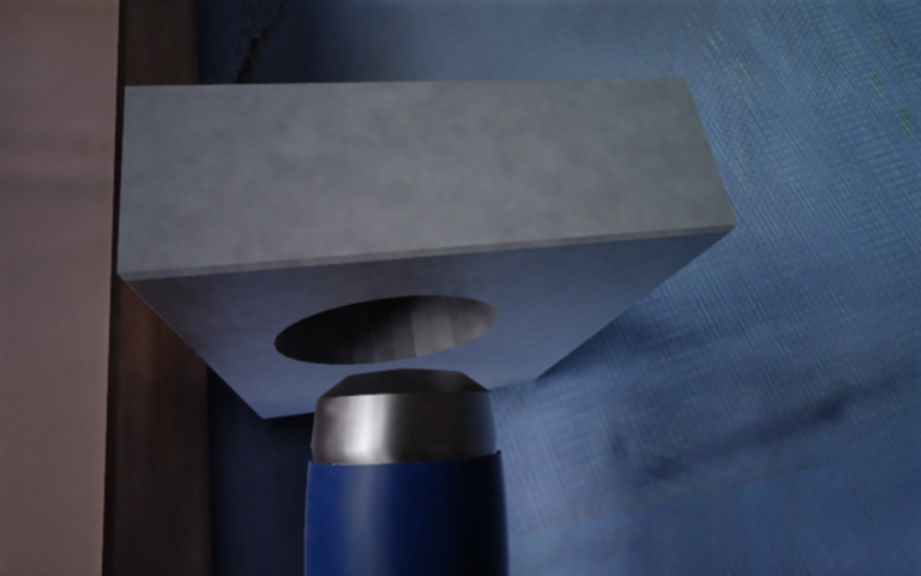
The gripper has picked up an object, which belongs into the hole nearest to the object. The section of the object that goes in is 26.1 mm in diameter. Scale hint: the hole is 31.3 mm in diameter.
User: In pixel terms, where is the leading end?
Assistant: (405, 367)
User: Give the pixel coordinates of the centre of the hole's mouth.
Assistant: (390, 335)
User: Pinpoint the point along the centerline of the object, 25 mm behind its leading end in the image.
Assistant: (409, 556)
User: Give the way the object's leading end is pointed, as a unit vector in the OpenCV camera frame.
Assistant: [-0.04, -0.98, 0.21]
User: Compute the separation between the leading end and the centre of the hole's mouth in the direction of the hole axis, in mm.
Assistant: 4.6 mm
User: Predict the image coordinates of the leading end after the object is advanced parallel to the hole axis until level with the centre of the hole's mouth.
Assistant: (400, 336)
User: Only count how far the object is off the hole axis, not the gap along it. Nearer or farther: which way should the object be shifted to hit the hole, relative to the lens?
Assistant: Nearer
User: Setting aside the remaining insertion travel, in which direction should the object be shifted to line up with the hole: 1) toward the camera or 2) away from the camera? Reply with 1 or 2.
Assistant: 1
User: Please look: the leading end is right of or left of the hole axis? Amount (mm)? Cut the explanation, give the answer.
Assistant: right, 1.5 mm
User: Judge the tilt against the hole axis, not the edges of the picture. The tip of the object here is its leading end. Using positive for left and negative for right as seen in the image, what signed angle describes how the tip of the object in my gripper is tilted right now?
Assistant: -6°
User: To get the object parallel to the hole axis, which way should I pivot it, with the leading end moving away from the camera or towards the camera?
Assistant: away
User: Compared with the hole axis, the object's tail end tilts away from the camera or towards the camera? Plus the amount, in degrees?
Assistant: away, 8 deg
